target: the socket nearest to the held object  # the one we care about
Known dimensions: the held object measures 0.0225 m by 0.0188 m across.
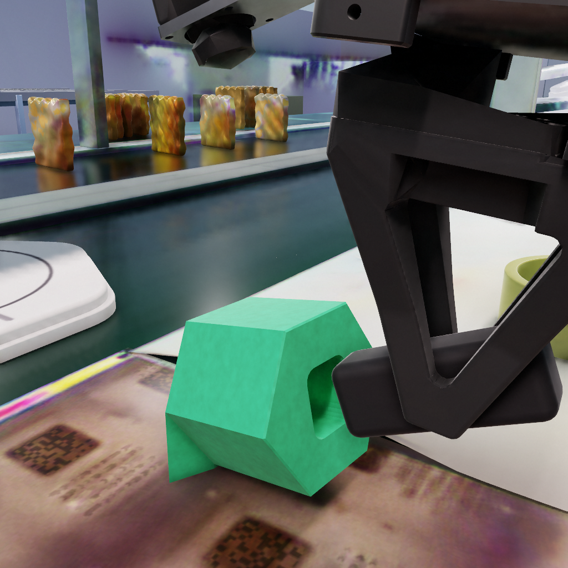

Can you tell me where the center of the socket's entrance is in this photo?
(330, 396)

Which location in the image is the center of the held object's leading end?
(347, 394)

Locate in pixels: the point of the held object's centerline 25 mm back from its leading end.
(427, 383)

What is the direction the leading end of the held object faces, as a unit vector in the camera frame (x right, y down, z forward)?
[-0.82, 0.21, 0.53]

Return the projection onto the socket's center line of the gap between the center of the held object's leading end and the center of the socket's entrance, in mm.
10

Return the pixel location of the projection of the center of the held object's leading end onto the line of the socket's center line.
(357, 401)

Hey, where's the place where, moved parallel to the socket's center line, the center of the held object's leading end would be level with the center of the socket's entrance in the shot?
(320, 389)

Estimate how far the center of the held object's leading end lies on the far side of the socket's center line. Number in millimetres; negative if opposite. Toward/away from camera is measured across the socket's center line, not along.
-5

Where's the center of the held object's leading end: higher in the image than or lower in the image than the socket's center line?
higher

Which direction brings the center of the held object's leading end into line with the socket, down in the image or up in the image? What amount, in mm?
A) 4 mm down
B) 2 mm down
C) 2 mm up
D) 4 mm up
B

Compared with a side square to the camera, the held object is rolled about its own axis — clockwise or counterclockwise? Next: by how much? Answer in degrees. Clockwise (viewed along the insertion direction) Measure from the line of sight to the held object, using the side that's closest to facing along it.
19° counterclockwise

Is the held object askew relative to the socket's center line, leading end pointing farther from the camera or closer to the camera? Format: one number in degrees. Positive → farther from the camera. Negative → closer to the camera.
-6

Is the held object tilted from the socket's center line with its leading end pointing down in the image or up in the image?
down

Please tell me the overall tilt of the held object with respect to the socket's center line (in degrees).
17

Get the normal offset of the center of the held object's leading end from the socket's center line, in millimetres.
6
